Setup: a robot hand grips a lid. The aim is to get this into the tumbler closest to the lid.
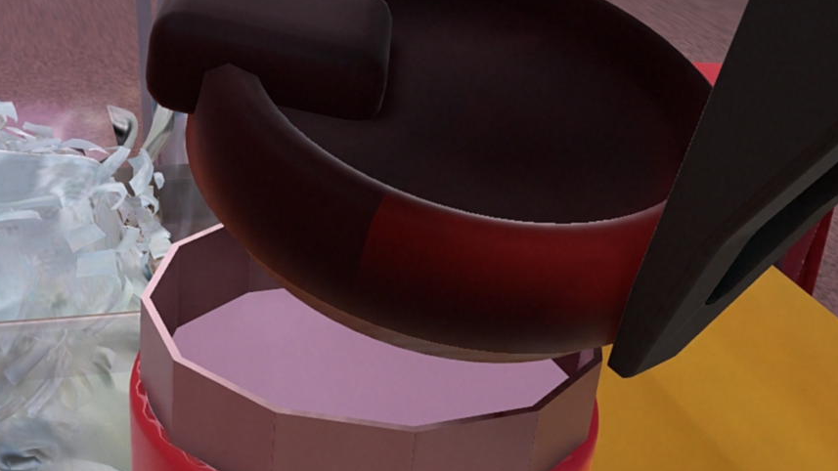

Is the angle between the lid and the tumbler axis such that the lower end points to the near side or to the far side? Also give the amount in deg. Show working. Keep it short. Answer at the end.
If it were straight, the lid would be seen about 66° from end-on
It's seen about 54° from end-on
Its back end leans 66 - 54 = 12° to the near side, so its lower end points to the far side
Final answer: 12° to the far side
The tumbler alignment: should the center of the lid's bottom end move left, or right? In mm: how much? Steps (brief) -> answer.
Lower end at (440, 207), tumbler at (375, 300)
Gap along the axis ≈ 17.3 mm
Pushed straight in, it lands at (428, 299)
Its miss has a component of 52.3 px right
Scale that way ≈ 5.92 px/mm
Offset = 52.3 / 5.92 = 8.8 mm
Final answer: 8.8 mm left
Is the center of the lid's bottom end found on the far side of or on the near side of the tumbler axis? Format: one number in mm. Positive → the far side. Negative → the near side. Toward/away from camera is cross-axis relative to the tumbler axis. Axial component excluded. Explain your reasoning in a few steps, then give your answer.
Lower end at (440, 207), tumbler at (375, 300)
Gap along the axis ≈ 17.3 mm
Pushed straight in, it lands at (428, 299)
Its miss has a component of 6.8 px to the far side
Scale that way ≈ 2.83 px/mm
Offset = 6.8 / 2.83 = 2.4 mm
Final answer: 2.4
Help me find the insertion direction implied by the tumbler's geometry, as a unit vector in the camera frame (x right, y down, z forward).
[-0.09, 0.89, 0.45]
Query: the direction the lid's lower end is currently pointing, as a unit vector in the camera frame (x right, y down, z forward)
[-0.20, 0.76, 0.62]
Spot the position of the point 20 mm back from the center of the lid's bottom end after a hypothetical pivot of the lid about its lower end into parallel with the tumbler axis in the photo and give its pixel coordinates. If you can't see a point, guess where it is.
(454, 92)
